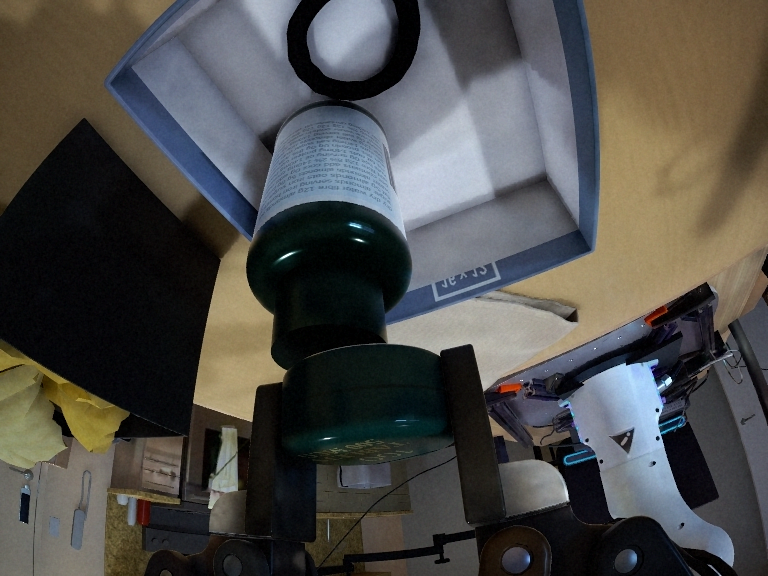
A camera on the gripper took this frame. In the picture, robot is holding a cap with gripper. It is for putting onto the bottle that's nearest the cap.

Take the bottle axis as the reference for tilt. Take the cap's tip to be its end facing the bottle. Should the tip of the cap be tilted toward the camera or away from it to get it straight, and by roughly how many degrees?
Away from the camera, 1.6°
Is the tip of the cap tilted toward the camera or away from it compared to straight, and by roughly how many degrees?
Toward the camera, 1.6°
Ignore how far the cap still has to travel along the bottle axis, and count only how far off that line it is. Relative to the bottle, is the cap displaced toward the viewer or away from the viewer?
Toward the viewer
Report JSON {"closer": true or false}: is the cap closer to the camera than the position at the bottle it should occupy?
{"closer": true}
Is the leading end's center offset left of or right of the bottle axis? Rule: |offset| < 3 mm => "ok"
right
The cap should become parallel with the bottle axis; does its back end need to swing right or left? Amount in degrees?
left, 1.1°
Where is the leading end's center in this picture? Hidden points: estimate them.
(365, 380)
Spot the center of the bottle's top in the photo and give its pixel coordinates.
(330, 355)
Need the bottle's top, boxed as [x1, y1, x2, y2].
[270, 324, 388, 379]
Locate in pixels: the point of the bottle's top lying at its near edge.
(325, 323)
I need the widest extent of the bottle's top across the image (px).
118 px
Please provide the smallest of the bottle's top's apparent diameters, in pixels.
55 px
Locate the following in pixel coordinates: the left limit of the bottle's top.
(271, 356)
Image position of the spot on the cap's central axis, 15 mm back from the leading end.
(371, 440)
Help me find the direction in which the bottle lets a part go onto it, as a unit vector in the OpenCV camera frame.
[-0.09, -0.79, 0.61]
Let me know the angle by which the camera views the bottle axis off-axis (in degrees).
62.9°
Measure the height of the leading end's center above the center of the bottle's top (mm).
9.2 mm
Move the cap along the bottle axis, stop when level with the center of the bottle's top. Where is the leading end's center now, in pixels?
(363, 346)
